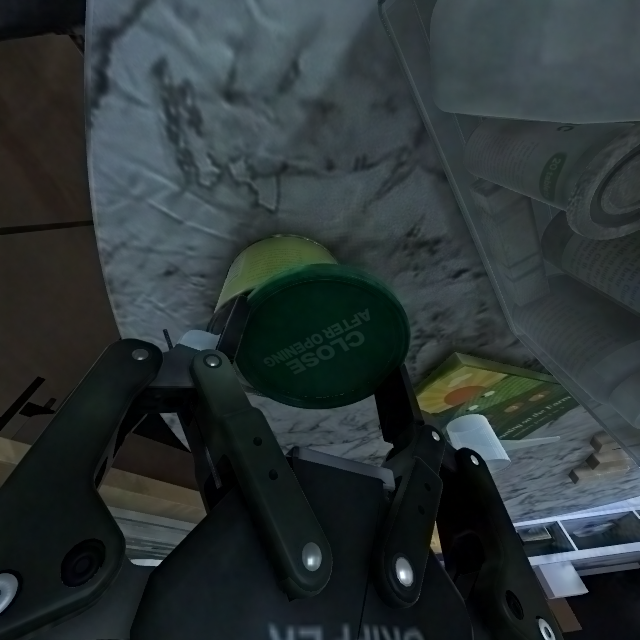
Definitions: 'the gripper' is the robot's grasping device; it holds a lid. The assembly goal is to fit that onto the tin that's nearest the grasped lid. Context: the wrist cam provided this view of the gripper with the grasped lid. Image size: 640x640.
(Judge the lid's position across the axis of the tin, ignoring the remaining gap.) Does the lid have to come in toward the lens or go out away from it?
out

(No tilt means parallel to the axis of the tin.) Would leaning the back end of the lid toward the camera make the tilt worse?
Yes

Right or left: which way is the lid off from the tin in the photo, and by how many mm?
Right, 19 mm

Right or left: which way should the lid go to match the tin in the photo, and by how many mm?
Left, 19 mm

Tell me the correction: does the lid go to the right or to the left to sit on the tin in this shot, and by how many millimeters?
To the left, 19 millimeters

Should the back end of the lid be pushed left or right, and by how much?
Right, 3°
